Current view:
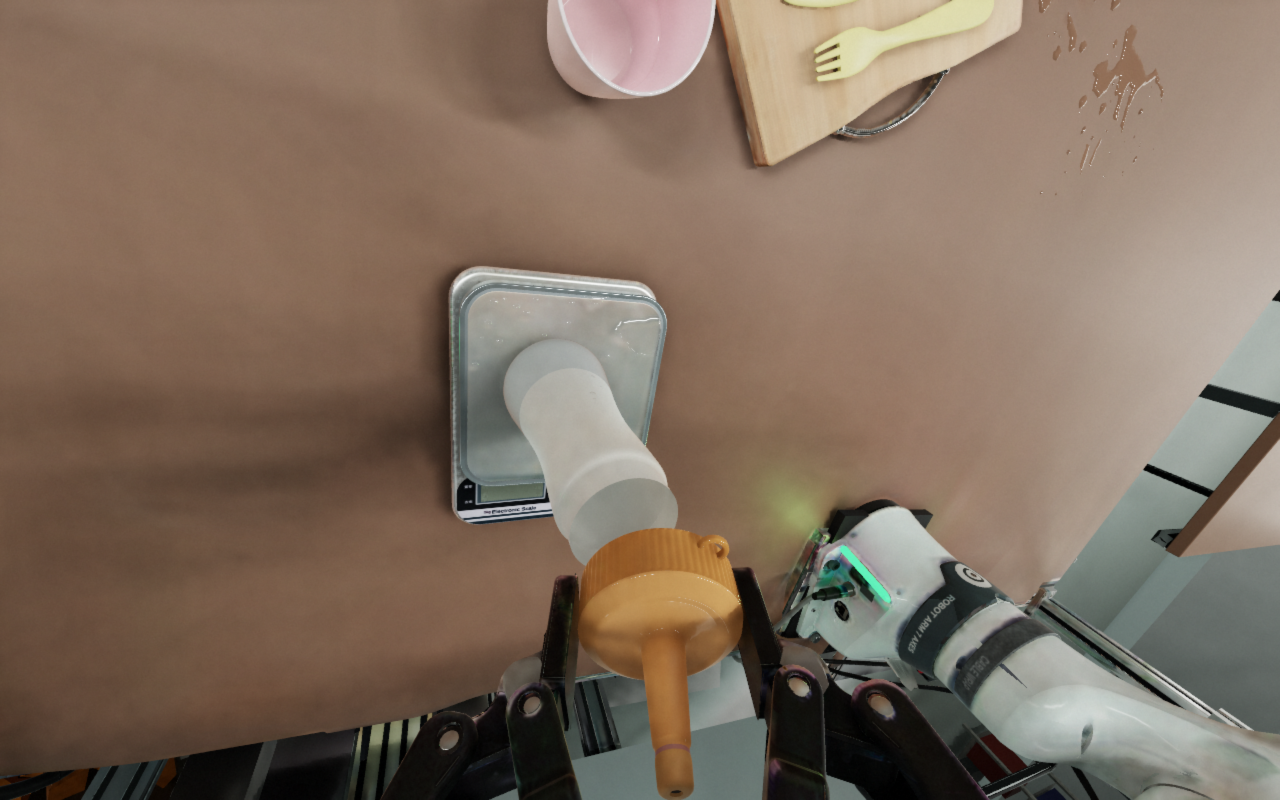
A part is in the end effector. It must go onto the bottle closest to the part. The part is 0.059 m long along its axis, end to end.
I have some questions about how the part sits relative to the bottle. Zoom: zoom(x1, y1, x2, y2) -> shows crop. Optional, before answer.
zoom(450, 300, 950, 800)
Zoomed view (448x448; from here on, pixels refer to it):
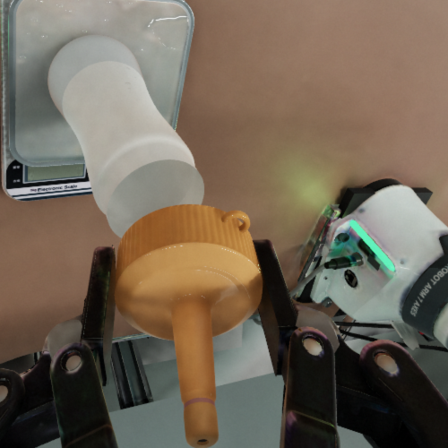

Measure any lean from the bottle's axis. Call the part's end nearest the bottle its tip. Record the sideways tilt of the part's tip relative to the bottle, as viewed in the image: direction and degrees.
Right, 17°

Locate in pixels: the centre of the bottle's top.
[148, 185]

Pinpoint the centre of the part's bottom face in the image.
[185, 255]

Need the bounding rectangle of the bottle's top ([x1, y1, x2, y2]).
[97, 141, 195, 225]

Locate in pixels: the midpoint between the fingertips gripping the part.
[186, 256]

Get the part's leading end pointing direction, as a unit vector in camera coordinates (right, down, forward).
[-0.04, -0.46, 0.89]

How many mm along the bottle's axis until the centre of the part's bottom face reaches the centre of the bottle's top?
45 mm

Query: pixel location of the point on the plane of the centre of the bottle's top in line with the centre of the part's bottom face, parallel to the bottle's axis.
[150, 184]

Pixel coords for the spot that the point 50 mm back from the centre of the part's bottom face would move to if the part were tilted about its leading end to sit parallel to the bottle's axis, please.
[252, 387]

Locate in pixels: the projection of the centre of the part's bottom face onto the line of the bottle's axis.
[183, 256]
